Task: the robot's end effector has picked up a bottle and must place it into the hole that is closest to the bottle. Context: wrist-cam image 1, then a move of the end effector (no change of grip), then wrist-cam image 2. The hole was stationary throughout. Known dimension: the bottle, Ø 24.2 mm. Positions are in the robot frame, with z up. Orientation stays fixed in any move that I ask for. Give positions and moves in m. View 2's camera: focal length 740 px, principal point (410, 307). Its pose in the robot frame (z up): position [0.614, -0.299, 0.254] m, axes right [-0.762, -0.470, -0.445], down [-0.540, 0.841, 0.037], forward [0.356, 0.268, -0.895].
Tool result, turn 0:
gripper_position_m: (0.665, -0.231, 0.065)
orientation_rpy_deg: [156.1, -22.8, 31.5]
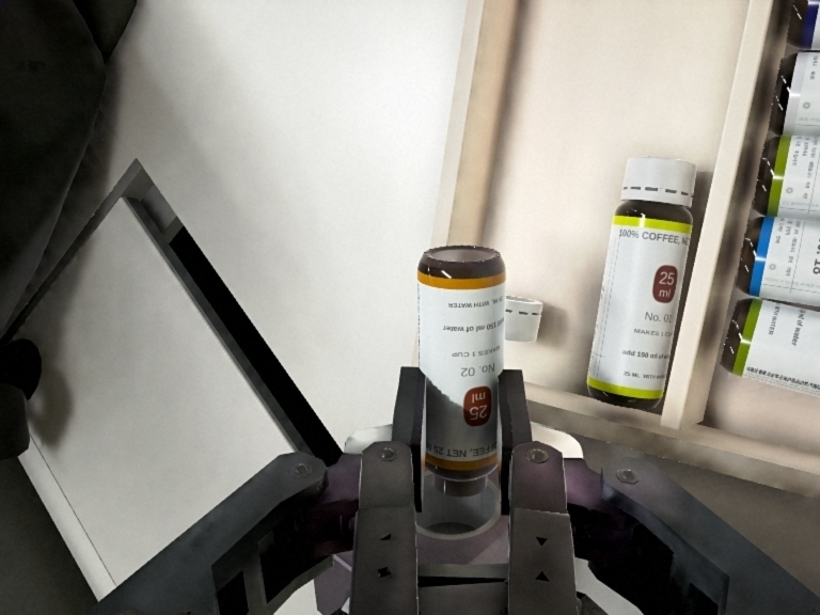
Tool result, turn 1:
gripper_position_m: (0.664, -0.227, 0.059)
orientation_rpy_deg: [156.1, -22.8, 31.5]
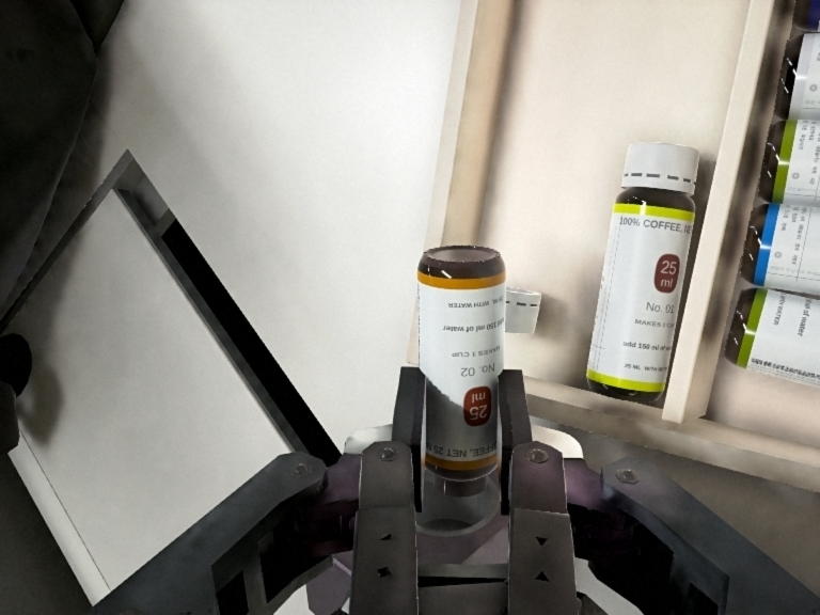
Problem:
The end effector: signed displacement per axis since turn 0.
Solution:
(-0.001, 0.004, -0.006)

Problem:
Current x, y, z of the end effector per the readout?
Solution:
(0.664, -0.227, 0.059)

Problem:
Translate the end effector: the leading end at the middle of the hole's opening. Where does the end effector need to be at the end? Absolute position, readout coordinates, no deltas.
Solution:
(0.665, -0.221, 0.061)
